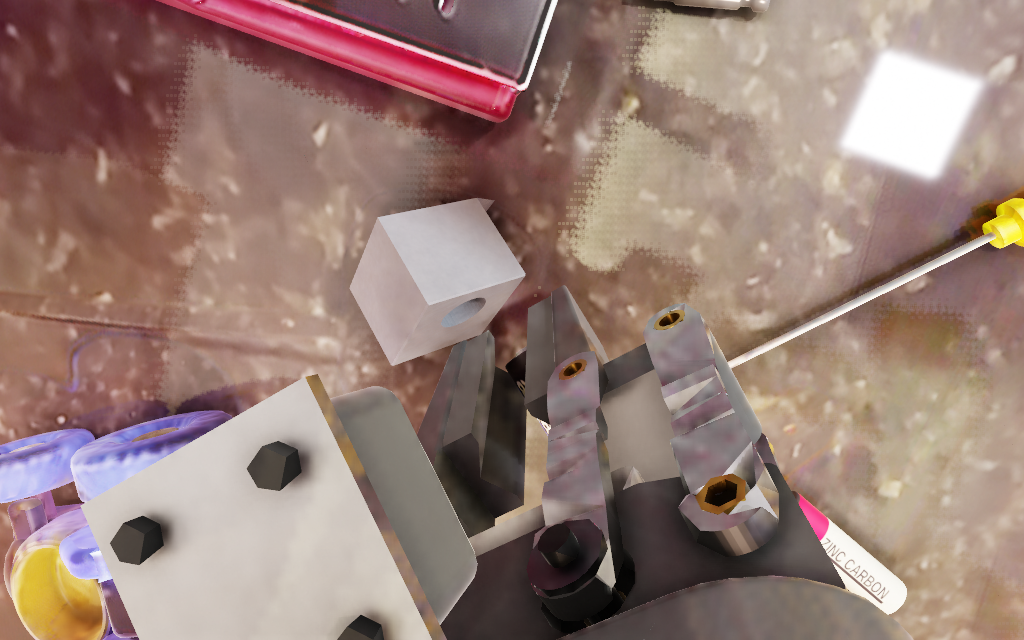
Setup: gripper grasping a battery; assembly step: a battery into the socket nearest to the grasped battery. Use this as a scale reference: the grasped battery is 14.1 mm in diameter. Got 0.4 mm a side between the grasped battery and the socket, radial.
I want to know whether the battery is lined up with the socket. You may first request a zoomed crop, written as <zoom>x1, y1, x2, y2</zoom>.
<zoom>400, 220, 560, 380</zoom>
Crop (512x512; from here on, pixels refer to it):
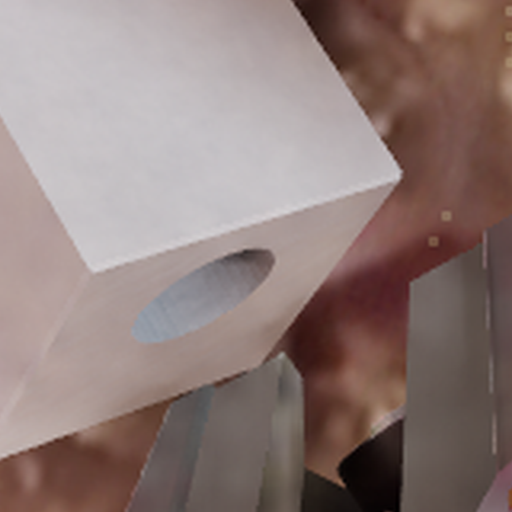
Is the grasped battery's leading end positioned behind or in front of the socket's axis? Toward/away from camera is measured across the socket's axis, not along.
Behind
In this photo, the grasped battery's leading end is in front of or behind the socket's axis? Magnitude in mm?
2.3 mm behind
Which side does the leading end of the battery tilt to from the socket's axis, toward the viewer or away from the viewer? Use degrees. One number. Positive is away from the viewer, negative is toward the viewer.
-7
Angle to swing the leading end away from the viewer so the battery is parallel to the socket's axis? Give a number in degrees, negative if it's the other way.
7
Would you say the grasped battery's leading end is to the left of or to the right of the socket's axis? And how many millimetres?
9.0 mm right
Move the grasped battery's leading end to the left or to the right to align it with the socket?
Left
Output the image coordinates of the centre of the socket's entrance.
(204, 296)
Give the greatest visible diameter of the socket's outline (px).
163
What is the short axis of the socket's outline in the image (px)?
53
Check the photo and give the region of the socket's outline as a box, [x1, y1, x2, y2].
[131, 248, 274, 342]
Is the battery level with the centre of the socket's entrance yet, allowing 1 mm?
No
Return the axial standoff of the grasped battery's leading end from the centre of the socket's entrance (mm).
18.0
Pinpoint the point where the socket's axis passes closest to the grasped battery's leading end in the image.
(302, 461)
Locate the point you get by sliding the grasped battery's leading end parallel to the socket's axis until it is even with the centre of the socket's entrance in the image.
(292, 252)
